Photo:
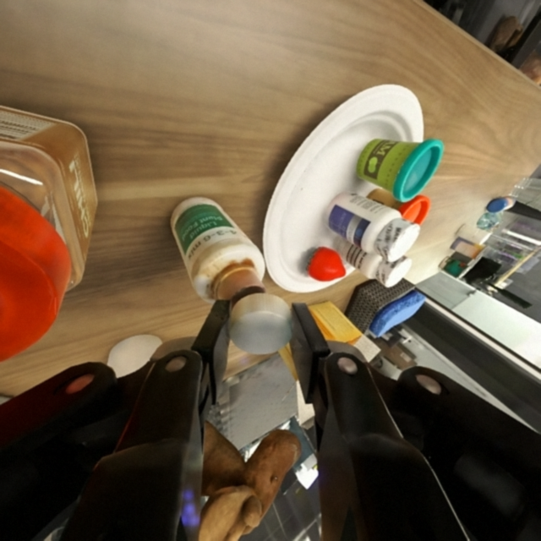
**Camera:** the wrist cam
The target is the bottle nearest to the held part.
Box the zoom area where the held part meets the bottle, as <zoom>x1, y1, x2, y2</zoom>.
<zoom>180, 240, 300, 360</zoom>
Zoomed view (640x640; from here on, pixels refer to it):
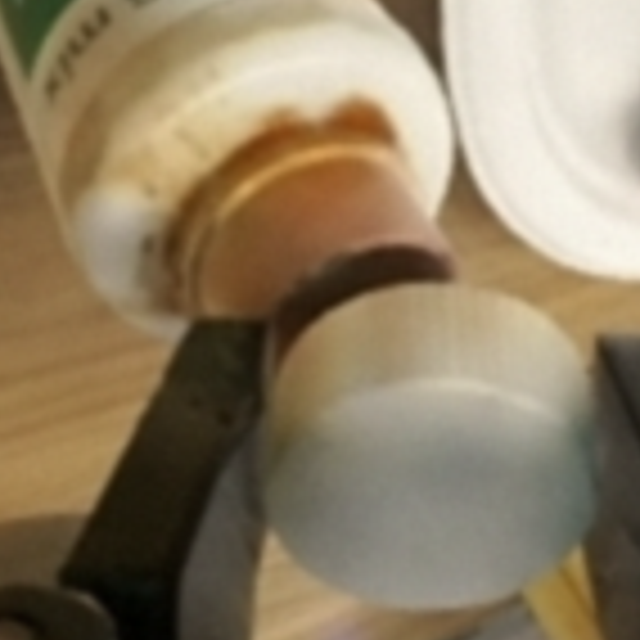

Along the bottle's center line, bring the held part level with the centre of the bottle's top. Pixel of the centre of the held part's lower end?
(376, 312)

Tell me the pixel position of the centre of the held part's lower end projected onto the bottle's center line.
(416, 417)

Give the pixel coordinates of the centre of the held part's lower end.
(433, 400)

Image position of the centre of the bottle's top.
(361, 327)

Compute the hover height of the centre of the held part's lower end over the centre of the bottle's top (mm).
11.5 mm

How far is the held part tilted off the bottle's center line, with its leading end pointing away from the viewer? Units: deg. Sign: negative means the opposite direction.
+17

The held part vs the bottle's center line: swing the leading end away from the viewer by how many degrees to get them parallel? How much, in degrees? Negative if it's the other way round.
-17

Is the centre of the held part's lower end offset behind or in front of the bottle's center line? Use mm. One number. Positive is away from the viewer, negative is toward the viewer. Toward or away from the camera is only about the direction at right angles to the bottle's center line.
-0.7

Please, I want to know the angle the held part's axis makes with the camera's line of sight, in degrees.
46 deg

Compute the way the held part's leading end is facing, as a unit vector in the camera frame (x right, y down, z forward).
[-0.04, -0.54, 0.84]

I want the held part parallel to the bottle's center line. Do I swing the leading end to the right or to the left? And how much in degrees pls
left, 23 deg

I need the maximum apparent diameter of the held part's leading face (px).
312 px

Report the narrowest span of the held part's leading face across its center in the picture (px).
225 px

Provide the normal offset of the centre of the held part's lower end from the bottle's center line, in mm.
2.1 mm
